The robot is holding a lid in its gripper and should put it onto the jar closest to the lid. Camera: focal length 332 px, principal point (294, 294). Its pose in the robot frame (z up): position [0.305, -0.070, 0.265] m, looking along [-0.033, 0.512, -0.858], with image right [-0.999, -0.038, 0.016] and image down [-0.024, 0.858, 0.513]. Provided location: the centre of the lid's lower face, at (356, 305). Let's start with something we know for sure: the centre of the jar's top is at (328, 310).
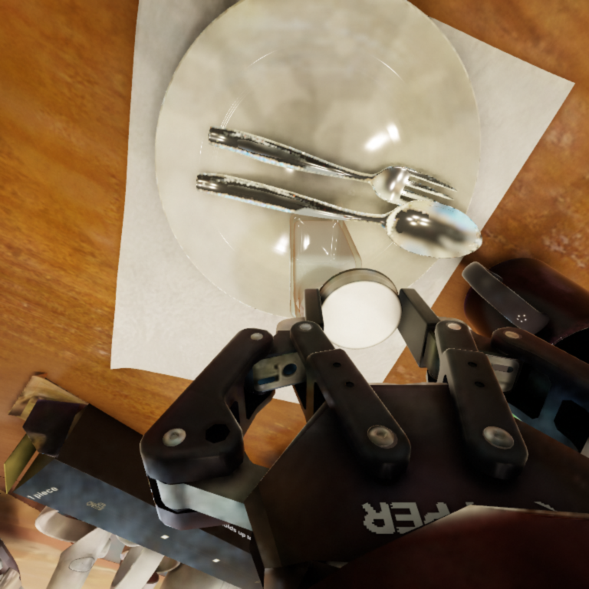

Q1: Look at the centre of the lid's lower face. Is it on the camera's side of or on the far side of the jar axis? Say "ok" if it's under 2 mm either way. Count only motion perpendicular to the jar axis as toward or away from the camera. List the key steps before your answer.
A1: Leading end at (356, 305), jar at (328, 310)
Gap along the axis ≈ 6.3 mm
Pushed straight on, it lands at (353, 298)
Its miss has a component of 5.3 px towards the camera
Scale that way ≈ 1.53 px/mm
Offset = 5.3 / 1.53 = 3.5 mm
=> camera's side

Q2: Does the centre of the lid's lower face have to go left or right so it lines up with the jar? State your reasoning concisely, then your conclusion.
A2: Leading end at (356, 305), jar at (328, 310)
Gap along the axis ≈ 6.3 mm
Pushed straight on, it lands at (353, 298)
Its miss has a component of 27.1 px right
Scale that way ≈ 1.86 px/mm
Offset = 27.1 / 1.86 = 14.6 mm
=> left

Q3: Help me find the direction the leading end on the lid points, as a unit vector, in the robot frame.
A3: [0.00, 0.00, -1.00]

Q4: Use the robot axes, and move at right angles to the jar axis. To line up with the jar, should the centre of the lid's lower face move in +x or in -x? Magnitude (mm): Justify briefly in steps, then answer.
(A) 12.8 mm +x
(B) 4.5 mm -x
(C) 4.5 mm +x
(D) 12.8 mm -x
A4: Move right ≈ -14.6 mm, along [-0.95, -0.31, 0.00]
Move away from the camera ≈ 3.4 mm, along [-0.31, 0.95, 0.00]
x: -14.6 × -0.95 + 3.4 × -0.31 = 12.8 mm
=> A

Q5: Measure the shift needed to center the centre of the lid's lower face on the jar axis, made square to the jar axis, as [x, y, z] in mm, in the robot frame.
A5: [12.8, 7.8, 0.0]

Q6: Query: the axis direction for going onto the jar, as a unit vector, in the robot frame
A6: [0.00, 0.00, -1.00]

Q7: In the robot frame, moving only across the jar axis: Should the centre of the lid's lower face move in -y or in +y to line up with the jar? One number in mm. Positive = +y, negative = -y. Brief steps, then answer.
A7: Move right ≈ -14.6 mm, along [-0.95, -0.31, 0.00]
Move away from the camera ≈ 3.4 mm, along [-0.31, 0.95, 0.00]
y: -14.6 × -0.31 + 3.4 × 0.95 = 7.8 mm
=> +7.8
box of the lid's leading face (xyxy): [314, 267, 398, 338]
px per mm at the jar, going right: 1.8
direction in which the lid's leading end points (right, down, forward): [-0.01, -0.51, 0.86]
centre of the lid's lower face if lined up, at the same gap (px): (330, 316)
